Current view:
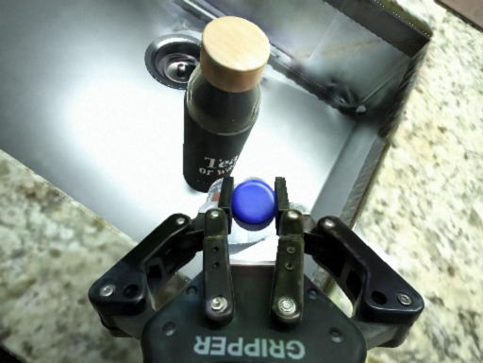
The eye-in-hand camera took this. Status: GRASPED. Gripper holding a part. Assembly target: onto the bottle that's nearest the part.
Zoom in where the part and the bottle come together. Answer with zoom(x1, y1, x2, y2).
zoom(190, 130, 340, 280)
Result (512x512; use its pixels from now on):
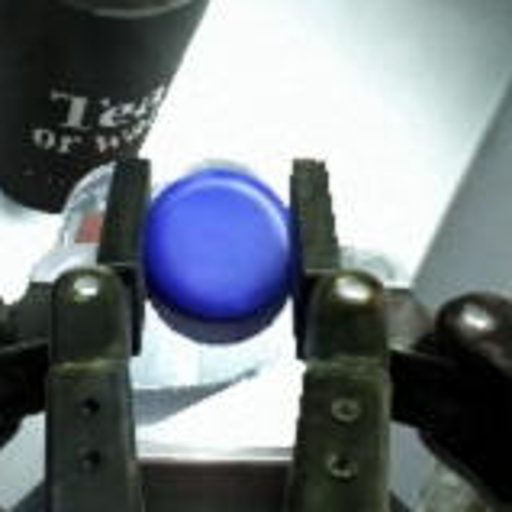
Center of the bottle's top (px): [225, 210]
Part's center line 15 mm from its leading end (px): [218, 250]
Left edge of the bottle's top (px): [168, 207]
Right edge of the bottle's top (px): [280, 214]
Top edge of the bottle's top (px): [224, 156]
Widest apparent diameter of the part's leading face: 150 px
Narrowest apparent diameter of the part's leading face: 145 px
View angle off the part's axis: 15°
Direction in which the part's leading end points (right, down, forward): [0.04, 0.36, 0.93]
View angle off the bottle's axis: 23°
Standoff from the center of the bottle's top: 6 mm
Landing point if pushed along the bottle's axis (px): [211, 278]
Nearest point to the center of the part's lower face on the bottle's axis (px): [232, 202]
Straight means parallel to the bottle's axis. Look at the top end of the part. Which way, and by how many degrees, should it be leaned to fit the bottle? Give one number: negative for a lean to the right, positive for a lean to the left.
-14°
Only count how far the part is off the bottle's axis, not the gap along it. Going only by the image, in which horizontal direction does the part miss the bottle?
Leftward
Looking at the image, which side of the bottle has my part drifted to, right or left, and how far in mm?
Left, 3 mm
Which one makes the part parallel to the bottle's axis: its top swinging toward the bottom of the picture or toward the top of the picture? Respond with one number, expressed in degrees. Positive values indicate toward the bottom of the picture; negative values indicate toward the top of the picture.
1
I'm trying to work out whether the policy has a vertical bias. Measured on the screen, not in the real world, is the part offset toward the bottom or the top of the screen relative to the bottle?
Bottom
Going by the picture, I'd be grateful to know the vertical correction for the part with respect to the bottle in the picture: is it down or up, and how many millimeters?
Up, 15 mm
